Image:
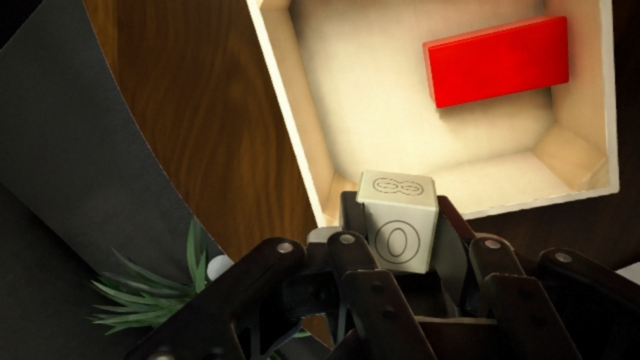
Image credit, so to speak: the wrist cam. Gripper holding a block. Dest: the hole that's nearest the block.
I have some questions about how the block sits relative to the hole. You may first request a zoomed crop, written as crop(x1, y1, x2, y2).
crop(300, 140, 510, 350)
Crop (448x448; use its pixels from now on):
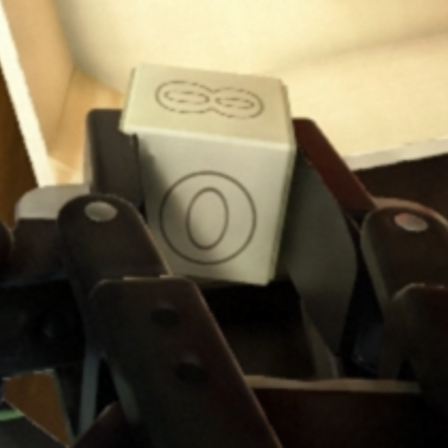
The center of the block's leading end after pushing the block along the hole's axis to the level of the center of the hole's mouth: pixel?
[207, 332]
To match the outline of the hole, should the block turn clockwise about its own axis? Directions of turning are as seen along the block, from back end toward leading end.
No
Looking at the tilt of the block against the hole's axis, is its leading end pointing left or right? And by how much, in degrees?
Left, 15°
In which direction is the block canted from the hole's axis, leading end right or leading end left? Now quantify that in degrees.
Left, 15°
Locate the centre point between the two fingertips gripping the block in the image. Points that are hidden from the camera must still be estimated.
[193, 156]
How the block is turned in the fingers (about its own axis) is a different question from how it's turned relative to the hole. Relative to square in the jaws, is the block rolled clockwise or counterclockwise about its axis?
Clockwise
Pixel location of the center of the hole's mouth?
[223, 332]
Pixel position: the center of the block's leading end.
[191, 233]
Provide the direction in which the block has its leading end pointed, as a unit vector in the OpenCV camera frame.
[-0.05, 0.90, 0.43]
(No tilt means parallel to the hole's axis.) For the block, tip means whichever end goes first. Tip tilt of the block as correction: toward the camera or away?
As correction, the tip should be tilted 4° toward the camera.
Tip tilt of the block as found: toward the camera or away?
As found, the tip is tilted 4° away from the camera.
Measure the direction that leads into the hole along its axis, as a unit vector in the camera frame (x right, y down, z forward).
[0.20, 0.92, 0.35]
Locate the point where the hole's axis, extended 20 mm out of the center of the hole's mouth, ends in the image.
[210, 249]
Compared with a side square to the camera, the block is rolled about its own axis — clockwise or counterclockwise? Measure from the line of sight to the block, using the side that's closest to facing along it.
Counterclockwise
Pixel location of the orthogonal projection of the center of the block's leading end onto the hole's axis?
[207, 233]
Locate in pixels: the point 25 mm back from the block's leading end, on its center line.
[207, 122]
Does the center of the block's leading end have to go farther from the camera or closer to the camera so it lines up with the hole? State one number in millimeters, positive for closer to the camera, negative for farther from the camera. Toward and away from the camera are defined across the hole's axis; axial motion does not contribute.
+0.6
